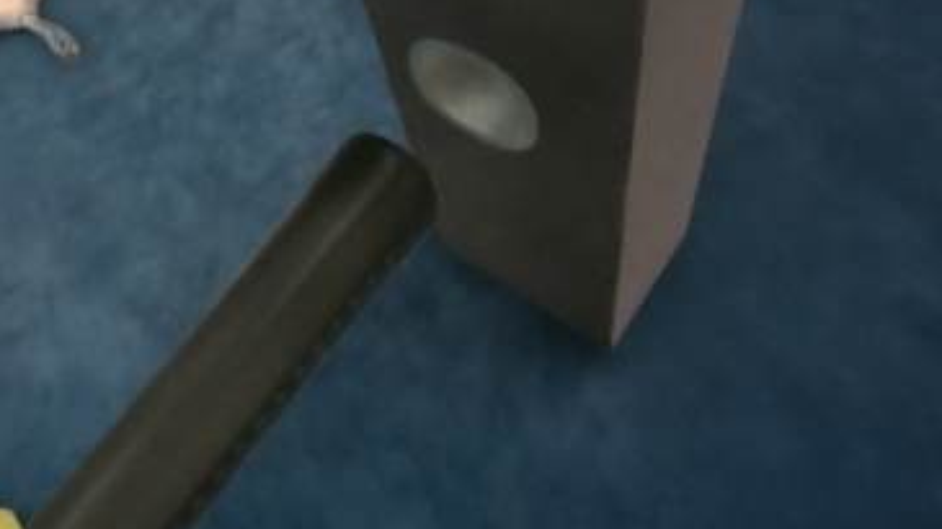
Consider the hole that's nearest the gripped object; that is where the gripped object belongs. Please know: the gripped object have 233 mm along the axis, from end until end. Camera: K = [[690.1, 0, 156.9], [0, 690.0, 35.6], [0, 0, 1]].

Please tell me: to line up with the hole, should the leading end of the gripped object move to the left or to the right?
right
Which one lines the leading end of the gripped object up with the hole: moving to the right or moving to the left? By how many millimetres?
right, 1.7 mm
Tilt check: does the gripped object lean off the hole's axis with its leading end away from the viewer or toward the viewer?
away
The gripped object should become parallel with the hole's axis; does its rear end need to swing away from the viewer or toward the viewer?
away
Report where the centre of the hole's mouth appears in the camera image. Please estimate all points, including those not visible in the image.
x=469, y=96
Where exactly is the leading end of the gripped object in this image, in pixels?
x=398, y=170
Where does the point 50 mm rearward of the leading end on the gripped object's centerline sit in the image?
x=214, y=399
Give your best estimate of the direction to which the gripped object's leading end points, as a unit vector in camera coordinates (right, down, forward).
[0.68, -0.67, 0.28]
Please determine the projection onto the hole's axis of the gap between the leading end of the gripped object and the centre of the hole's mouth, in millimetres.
19.4 mm
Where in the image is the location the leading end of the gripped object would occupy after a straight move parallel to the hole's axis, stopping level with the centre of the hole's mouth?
x=460, y=92
